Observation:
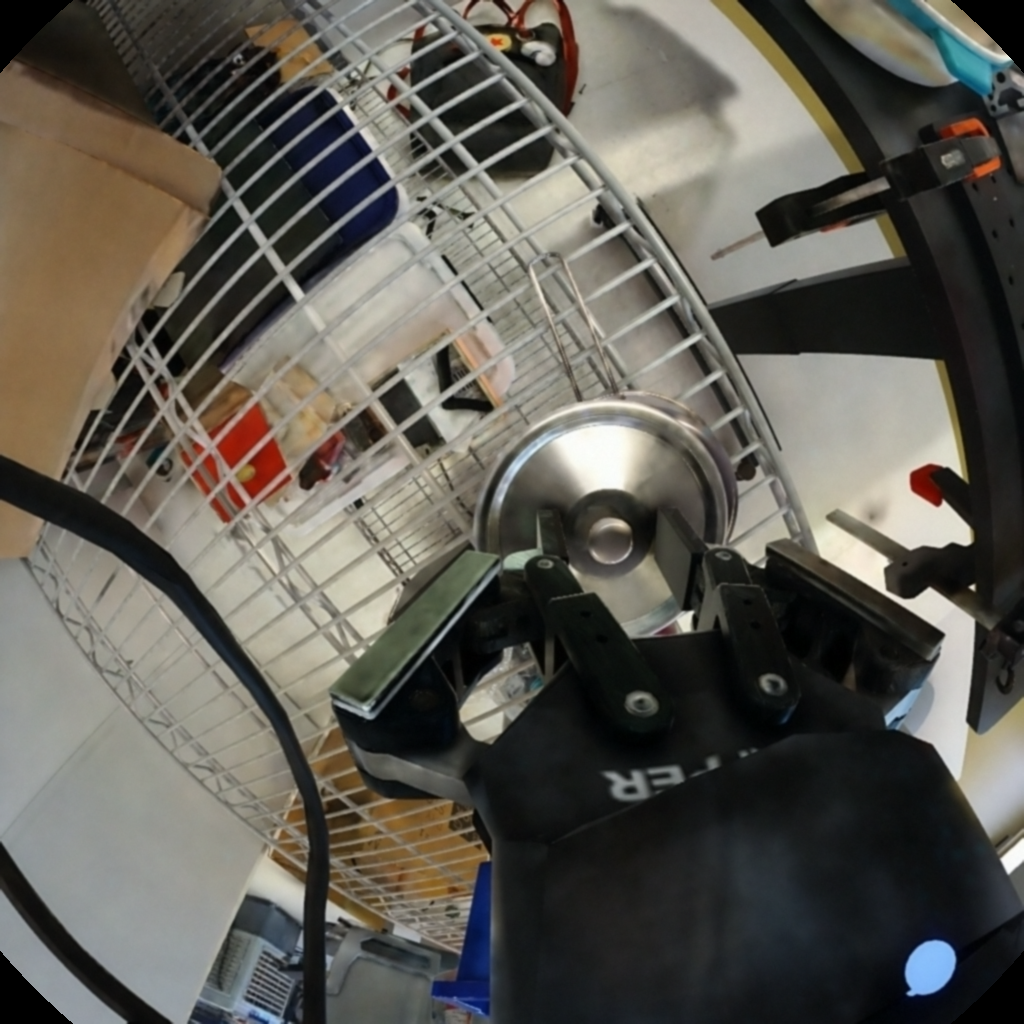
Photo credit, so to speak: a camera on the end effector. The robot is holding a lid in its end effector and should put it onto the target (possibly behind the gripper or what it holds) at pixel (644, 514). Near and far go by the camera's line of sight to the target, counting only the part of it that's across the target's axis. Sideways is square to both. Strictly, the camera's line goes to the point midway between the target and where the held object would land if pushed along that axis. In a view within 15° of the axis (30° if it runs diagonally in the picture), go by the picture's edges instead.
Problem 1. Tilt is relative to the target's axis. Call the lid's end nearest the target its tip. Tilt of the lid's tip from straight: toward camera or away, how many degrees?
Away, 2°
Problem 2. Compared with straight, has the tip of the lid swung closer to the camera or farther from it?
farther
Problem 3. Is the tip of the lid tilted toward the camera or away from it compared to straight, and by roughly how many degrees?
Away from the camera, 2°
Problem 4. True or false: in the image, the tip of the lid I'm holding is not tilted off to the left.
False
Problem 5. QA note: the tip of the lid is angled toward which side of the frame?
Left
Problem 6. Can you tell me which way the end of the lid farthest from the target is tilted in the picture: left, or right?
Right
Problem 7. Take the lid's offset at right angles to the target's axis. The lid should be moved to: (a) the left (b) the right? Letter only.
b
